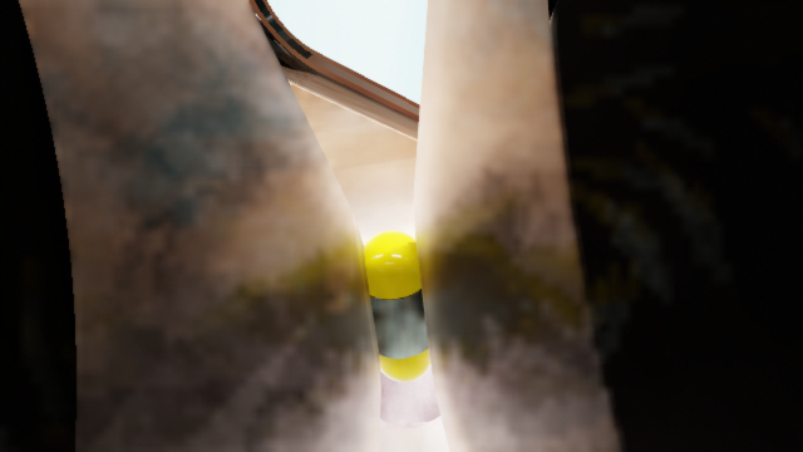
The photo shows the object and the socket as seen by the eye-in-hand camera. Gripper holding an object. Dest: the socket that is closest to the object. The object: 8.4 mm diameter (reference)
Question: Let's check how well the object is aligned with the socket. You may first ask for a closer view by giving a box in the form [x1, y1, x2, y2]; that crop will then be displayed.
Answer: [250, 132, 570, 452]
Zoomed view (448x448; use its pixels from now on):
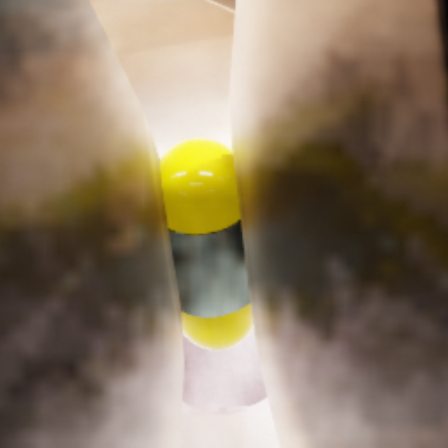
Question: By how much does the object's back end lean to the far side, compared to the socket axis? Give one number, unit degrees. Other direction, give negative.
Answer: 1
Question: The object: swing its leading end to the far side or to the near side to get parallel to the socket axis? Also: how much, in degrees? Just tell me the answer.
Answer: 1° to the far side
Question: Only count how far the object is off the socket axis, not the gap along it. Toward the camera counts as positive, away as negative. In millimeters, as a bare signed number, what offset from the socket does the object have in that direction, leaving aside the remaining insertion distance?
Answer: 3
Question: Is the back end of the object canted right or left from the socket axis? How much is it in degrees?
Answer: 1° left
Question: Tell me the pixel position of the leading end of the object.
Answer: (220, 339)
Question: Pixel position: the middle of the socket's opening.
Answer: (225, 362)
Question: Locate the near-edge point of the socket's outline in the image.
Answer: (231, 410)
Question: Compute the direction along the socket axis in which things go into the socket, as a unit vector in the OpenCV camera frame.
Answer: [0.10, 0.86, 0.50]
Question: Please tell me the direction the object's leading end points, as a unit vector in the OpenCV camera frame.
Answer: [0.11, 0.86, 0.49]
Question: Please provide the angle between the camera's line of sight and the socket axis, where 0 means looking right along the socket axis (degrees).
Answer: 47
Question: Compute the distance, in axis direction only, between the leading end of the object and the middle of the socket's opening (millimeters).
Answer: 6
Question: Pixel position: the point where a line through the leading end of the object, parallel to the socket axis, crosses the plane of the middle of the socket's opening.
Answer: (226, 386)
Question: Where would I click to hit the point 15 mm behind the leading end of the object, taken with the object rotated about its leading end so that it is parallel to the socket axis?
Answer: (205, 211)
